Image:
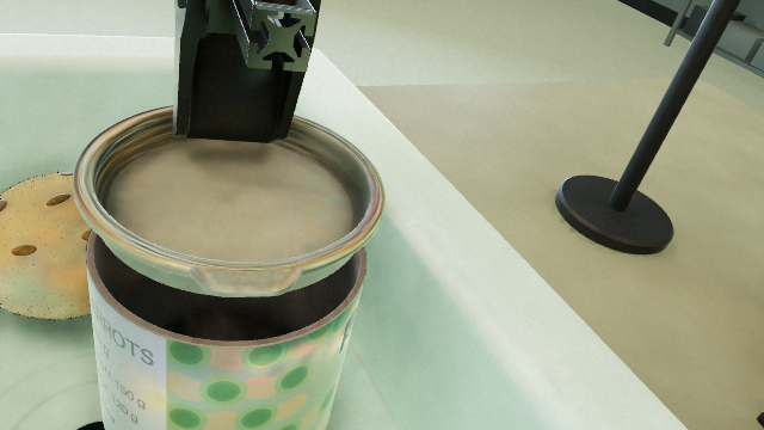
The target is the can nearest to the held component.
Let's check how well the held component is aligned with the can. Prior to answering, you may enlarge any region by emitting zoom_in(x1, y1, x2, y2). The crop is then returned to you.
zoom_in(30, 0, 460, 430)
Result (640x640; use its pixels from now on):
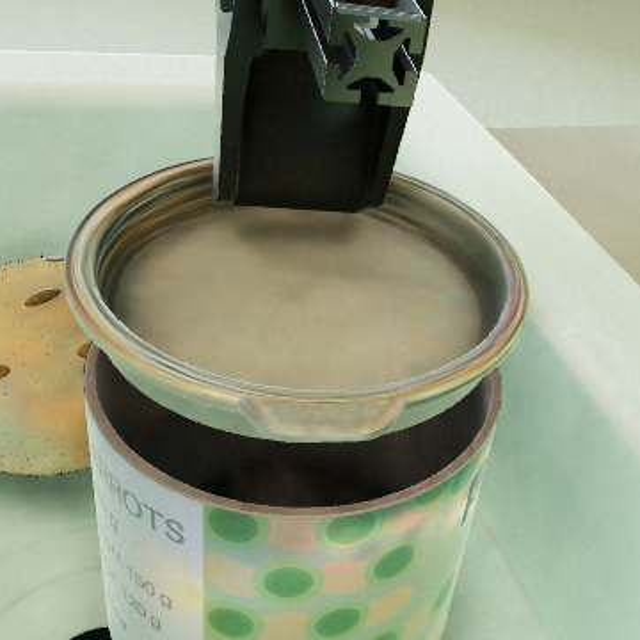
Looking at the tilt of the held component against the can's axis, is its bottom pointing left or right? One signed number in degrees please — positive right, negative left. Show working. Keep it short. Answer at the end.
Bottom at (308, 306)
10 mm back along its center line: (312, 251)
If it were straight, that would be at (313, 251)
The difference has a component of 0.4 px left
At about 7.08 px/mm, that's 0.4 / 7.08 = 0.1 mm
Its top leans asin(0.1 / 10) = 1° that way, so its bottom points right
So: 1
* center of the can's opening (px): (305, 361)
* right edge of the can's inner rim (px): (491, 375)
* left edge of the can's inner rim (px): (100, 346)
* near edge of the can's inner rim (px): (293, 507)
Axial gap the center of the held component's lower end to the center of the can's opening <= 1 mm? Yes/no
no
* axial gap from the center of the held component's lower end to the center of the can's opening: 9.8 mm
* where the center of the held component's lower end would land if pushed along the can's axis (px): (304, 356)
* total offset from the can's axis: 1.3 mm
